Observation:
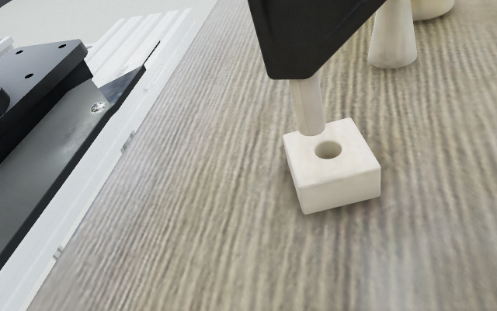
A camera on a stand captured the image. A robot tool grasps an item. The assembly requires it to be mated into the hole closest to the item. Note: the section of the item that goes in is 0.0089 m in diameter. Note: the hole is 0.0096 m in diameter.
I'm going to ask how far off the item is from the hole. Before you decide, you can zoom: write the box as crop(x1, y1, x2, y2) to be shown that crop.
crop(230, 20, 430, 220)
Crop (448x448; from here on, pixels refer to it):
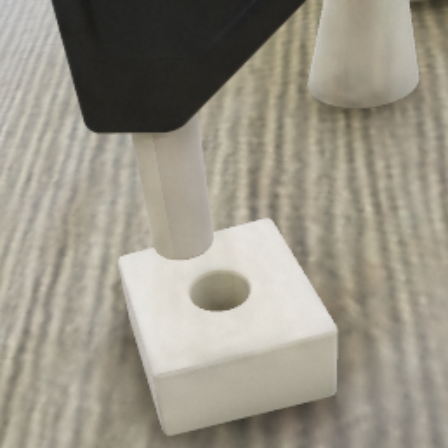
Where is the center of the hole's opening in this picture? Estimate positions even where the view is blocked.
(219, 288)
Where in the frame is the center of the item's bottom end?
(183, 243)
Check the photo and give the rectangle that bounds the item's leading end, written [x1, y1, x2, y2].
[153, 224, 214, 262]
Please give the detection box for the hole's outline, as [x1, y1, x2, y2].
[189, 269, 250, 309]
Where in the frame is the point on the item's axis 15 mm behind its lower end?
(170, 155)
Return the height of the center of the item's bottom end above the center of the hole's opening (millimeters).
16 mm
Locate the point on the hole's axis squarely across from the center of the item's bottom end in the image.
(210, 208)
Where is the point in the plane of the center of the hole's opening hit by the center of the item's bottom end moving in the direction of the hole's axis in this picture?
(194, 323)
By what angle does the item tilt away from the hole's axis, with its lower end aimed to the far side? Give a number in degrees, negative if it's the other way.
-1
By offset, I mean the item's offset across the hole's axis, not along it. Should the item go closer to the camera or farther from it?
Farther
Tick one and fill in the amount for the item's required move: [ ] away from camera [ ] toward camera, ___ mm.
Away from camera, 8 mm
